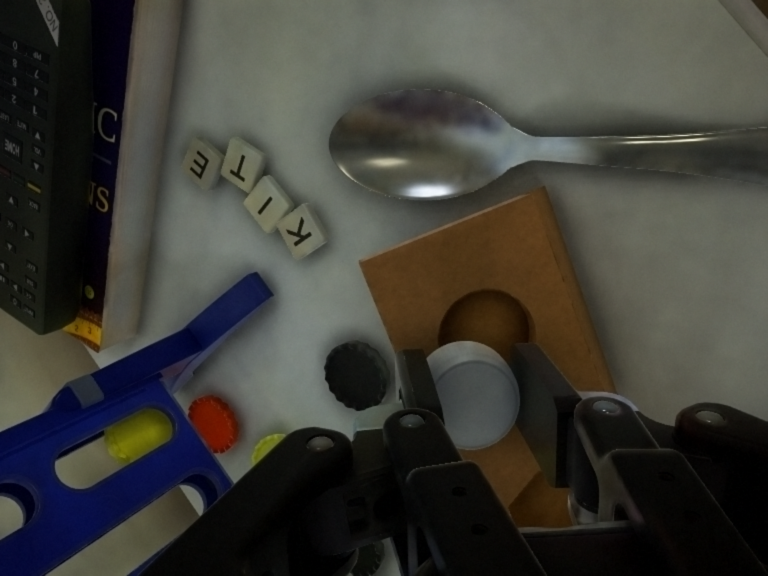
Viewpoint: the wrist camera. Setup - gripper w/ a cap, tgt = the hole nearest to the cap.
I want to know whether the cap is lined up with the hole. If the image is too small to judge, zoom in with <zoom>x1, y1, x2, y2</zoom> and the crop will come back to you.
<zoom>300, 220, 600, 520</zoom>
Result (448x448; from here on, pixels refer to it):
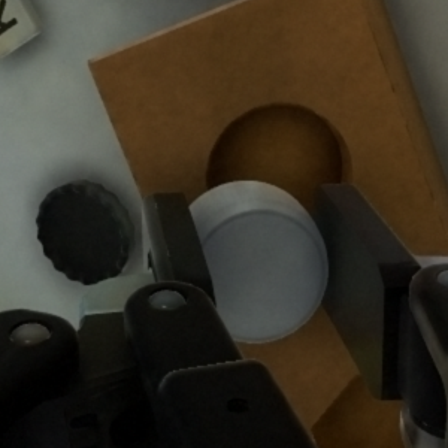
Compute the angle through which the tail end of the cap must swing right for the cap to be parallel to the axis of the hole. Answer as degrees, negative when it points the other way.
-1.9
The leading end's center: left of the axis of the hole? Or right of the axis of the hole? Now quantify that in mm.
9.9 mm left
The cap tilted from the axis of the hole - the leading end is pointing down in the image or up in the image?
Up
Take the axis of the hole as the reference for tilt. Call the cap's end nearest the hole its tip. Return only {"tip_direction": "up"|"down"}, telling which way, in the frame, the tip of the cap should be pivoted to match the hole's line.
{"tip_direction": "down"}
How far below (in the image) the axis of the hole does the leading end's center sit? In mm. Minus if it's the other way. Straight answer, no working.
11.6
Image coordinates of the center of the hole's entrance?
[279, 176]
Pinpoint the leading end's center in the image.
[243, 252]
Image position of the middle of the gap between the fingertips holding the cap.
[247, 239]
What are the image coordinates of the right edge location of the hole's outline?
[352, 175]
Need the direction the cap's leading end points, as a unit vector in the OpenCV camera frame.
[-0.07, -0.16, 0.98]
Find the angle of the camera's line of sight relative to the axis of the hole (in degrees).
15.9
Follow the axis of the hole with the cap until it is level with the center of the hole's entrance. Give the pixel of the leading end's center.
[231, 232]
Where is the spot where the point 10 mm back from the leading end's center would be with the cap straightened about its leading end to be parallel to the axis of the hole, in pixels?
[253, 267]
